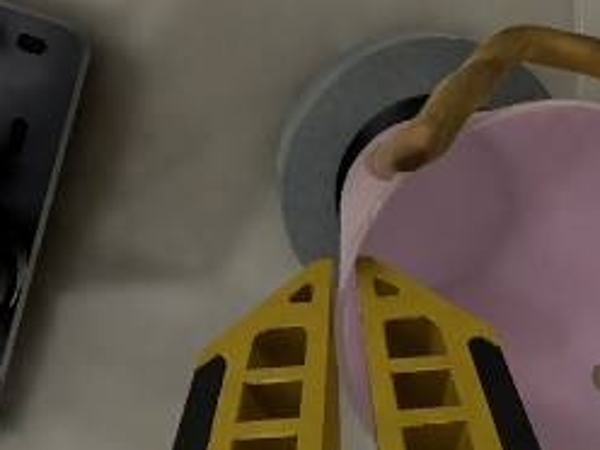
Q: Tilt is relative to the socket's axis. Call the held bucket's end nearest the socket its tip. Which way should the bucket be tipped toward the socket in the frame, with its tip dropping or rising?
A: rising

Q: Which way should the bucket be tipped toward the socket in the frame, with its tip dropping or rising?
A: rising

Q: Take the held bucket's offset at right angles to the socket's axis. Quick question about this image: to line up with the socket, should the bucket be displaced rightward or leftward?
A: It should be displaced rightward.

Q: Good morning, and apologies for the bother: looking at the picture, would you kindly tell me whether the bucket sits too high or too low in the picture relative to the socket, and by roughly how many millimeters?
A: Too low, by 4 mm
